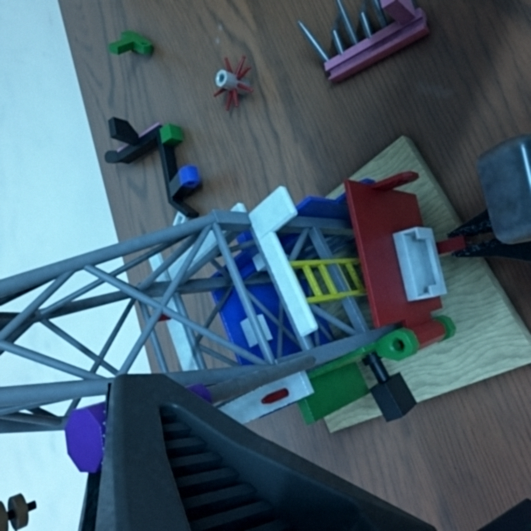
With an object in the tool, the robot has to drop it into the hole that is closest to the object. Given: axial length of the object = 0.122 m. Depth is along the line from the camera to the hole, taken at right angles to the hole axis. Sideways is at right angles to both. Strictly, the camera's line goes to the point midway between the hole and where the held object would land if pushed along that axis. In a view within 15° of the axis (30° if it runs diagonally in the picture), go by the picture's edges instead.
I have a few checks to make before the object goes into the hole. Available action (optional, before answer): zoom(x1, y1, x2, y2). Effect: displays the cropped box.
zoom(220, 230, 420, 430)
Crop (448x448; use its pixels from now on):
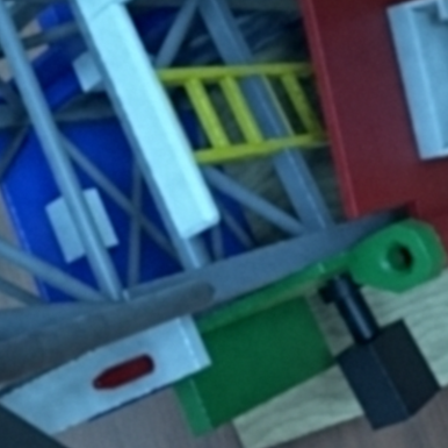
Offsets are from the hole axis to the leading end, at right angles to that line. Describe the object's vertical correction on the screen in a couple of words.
Move it down
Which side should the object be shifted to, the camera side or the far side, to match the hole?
The camera side, 9.2 mm.
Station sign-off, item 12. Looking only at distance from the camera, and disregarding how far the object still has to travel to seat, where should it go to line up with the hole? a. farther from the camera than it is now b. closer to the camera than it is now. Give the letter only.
b
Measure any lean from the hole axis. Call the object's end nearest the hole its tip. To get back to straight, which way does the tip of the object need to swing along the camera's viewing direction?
Toward the camera
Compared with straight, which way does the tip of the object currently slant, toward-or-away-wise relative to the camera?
Away from the camera
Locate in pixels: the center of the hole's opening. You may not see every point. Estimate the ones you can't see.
[396, 259]
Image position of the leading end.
[211, 290]
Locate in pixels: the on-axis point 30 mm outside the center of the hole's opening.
[339, 281]
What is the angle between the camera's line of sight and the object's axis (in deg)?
29.0
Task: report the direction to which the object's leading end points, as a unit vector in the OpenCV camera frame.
[0.55, 0.02, 0.83]
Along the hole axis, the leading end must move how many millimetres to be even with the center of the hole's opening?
64.4 mm
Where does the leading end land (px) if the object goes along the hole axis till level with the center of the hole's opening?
[354, 241]
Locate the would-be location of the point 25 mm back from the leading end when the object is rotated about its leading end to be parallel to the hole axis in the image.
[135, 315]
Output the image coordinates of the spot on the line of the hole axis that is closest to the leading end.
[258, 313]
